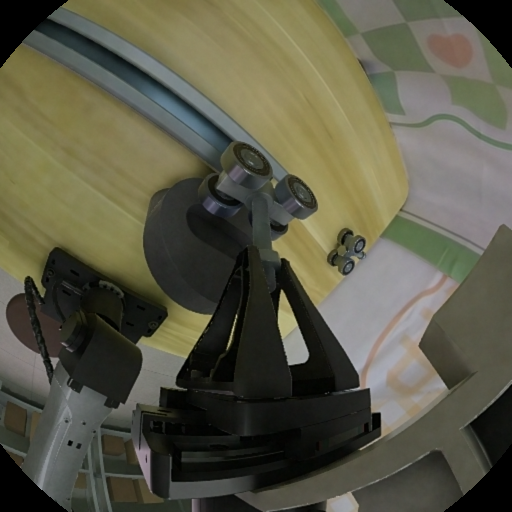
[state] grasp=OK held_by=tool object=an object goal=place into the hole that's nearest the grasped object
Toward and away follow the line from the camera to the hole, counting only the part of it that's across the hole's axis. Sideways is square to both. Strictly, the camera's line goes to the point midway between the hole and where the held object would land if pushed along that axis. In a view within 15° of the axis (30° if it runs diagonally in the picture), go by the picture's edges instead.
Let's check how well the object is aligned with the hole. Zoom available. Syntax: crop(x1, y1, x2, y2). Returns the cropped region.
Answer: crop(110, 90, 330, 310)
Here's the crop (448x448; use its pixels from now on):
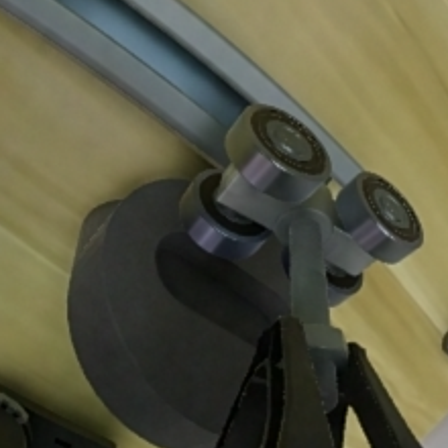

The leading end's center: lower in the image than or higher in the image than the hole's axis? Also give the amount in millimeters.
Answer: Higher, 8.9 mm

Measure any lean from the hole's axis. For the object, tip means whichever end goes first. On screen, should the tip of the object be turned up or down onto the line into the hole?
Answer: up

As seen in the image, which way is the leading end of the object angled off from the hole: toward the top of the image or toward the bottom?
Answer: bottom

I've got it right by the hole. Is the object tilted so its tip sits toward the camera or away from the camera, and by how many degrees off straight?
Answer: Tip away from the camera, 8°

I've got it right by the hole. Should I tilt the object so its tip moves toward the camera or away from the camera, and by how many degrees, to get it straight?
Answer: Tip toward the camera, 8°

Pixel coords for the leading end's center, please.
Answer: (269, 248)

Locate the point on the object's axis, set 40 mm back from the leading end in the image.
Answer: (333, 186)

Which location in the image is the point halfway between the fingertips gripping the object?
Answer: (312, 341)

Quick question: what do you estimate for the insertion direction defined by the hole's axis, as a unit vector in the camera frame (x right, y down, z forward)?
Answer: [-0.74, 0.37, 0.57]

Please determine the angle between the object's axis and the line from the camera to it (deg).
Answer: 51°

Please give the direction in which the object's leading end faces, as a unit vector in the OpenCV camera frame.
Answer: [-0.59, 0.42, 0.69]

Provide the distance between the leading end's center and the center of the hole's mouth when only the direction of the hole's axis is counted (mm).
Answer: 27.1 mm

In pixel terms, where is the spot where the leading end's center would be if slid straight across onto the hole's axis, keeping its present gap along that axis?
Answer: (278, 268)

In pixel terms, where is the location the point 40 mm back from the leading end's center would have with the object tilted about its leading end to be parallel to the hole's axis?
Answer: (348, 196)

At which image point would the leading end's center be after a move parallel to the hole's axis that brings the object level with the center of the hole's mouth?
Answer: (225, 278)
